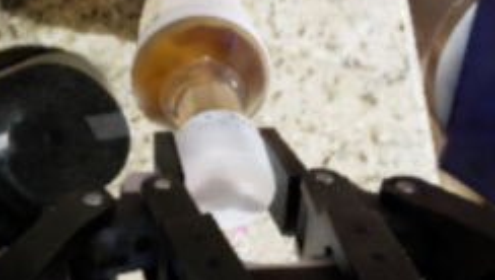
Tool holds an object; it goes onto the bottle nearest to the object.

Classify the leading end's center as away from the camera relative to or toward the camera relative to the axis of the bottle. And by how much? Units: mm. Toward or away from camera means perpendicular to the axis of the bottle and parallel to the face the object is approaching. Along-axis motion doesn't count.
Away, 0.4 mm
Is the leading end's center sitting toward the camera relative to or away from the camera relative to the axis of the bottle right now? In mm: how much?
Away, 0.4 mm
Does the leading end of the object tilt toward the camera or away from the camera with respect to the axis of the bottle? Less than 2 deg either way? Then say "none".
Toward
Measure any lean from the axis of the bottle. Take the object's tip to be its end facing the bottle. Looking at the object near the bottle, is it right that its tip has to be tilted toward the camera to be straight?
No
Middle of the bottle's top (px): (214, 136)
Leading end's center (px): (217, 147)
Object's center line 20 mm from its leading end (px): (224, 184)
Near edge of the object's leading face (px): (209, 110)
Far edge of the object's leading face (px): (223, 181)
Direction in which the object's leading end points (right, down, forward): [0.03, -0.49, 0.87]
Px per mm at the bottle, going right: 2.8
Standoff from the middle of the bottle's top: 7.4 mm
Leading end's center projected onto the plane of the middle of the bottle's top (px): (215, 137)
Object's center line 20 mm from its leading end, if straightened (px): (223, 179)
